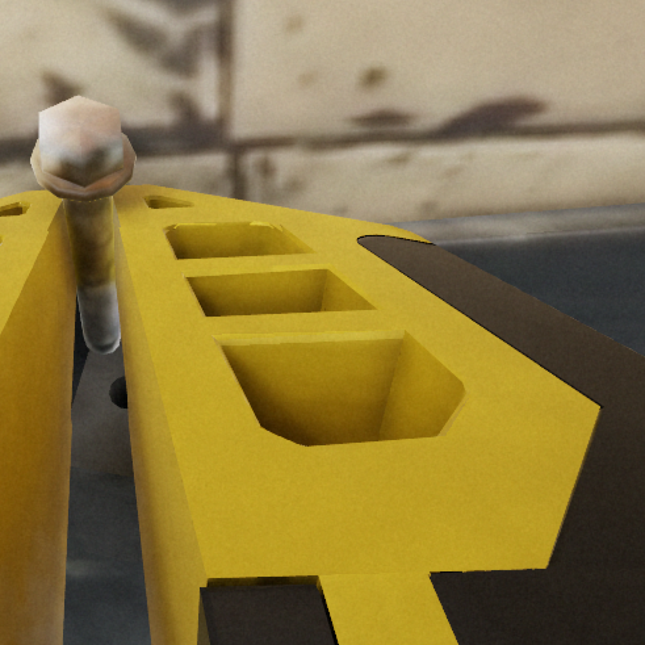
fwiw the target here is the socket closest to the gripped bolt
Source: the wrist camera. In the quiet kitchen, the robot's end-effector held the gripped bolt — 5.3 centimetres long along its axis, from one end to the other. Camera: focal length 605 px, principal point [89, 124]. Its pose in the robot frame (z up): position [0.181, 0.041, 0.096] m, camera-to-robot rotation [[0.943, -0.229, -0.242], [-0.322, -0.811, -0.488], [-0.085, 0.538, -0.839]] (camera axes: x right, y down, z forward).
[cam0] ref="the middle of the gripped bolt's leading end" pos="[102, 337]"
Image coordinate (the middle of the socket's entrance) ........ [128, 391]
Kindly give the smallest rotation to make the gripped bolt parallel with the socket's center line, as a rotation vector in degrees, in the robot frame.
[-15, 2, 7]

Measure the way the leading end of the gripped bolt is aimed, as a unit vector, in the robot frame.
[-0.28, -0.93, -0.26]

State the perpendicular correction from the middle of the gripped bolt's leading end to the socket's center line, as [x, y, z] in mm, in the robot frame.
[2.9, -0.5, 2.3]

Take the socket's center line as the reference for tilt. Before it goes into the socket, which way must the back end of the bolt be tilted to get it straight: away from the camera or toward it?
The back end must be tilted 16° away from the camera.

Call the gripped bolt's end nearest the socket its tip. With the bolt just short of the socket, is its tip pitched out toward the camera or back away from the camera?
Back away from the camera

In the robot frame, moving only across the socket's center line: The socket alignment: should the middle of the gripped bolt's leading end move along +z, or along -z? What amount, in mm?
+z, 2.3 mm

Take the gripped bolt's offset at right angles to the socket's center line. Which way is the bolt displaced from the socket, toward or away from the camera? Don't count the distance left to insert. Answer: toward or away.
away

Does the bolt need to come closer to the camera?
Yes.

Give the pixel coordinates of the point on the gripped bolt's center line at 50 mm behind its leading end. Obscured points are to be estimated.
[81, 143]

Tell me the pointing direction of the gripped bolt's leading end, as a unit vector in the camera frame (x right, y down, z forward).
[0.06, 0.68, 0.73]

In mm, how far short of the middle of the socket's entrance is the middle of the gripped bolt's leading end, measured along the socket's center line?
11.7 mm

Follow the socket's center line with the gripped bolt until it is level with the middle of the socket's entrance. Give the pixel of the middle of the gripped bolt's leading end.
[112, 380]
